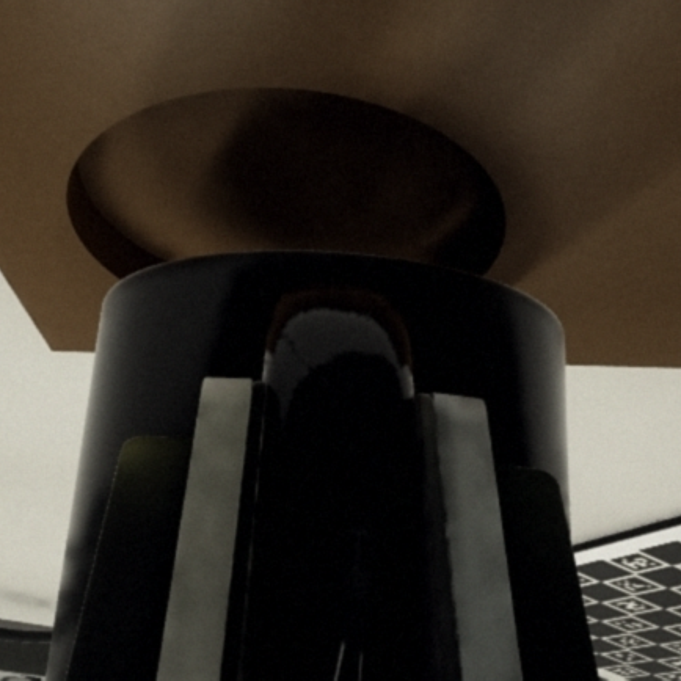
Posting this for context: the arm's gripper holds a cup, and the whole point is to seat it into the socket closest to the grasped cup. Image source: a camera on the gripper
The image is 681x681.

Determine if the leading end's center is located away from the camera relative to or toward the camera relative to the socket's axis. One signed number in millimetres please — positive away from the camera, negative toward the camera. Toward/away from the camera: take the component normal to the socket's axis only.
0.1
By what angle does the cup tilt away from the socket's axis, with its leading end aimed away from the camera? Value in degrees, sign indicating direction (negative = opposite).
-12
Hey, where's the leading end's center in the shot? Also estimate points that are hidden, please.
[330, 325]
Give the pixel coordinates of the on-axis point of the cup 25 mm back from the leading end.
[321, 464]
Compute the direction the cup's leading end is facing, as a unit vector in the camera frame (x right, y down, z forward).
[0.07, -0.93, 0.36]
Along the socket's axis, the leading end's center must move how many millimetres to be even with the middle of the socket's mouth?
19.2 mm
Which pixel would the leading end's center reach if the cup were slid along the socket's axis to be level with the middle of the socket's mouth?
[335, 236]
